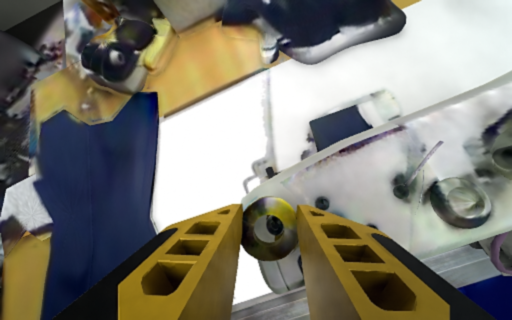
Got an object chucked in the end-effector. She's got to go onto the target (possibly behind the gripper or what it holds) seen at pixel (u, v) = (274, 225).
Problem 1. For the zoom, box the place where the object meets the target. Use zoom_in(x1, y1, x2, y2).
zoom_in(220, 180, 320, 280)
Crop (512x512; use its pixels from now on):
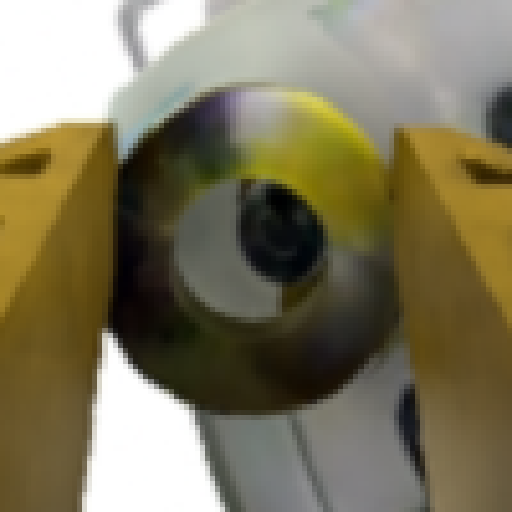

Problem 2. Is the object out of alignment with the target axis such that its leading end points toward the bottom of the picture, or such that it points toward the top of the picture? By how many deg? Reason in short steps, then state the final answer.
Leading end at [247, 239]
10 mm back along its center line: [245, 277]
If it were straight, that would be at [238, 256]
The difference has a component of 20.6 px toward the bottom of the picture
At about 10.26 px/mm, that's 20.6 / 10.26 = 2.0 mm
Its rear end leans asin(2.0 / 10) = 12° that way, so its leading end points toward the top of the picture
So: Up, 12°
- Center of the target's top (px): [280, 235]
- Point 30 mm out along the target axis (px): [261, 297]
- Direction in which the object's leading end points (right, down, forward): [0.09, 0.01, 1.00]
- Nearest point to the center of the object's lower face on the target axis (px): [278, 242]
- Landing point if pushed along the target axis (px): [250, 232]
